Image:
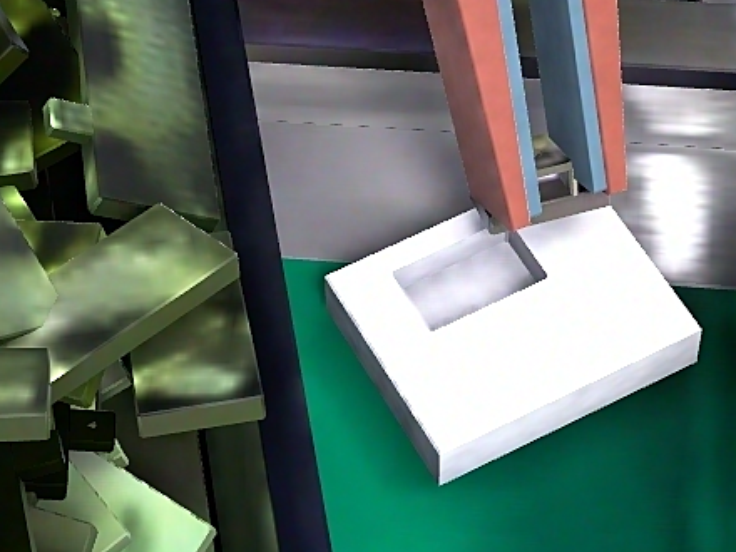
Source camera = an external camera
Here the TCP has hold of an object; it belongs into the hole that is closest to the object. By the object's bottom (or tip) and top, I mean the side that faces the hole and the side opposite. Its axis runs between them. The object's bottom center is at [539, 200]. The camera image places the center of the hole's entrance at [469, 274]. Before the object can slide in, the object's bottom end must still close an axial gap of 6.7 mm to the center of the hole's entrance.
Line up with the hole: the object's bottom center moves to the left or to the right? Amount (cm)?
1.41 cm left
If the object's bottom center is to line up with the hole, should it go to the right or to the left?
Left
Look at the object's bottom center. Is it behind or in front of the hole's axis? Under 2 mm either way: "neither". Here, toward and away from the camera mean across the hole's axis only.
Behind
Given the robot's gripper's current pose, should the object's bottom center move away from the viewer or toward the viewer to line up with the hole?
Toward
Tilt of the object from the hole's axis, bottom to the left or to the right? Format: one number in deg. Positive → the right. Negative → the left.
6
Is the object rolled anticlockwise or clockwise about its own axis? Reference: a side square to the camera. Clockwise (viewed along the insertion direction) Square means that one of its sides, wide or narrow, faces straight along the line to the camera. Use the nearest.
Anticlockwise
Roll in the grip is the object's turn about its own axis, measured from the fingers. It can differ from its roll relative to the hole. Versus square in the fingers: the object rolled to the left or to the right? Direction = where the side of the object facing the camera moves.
Left
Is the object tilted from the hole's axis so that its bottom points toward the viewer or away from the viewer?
Toward
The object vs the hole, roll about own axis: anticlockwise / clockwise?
Clockwise
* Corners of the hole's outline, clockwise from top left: [390, 272], [507, 218], [549, 277], [430, 332]
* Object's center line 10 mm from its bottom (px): [536, 162]
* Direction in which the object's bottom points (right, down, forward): [0.12, 0.79, 0.60]
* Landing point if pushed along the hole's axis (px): [538, 219]
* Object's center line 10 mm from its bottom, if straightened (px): [541, 172]
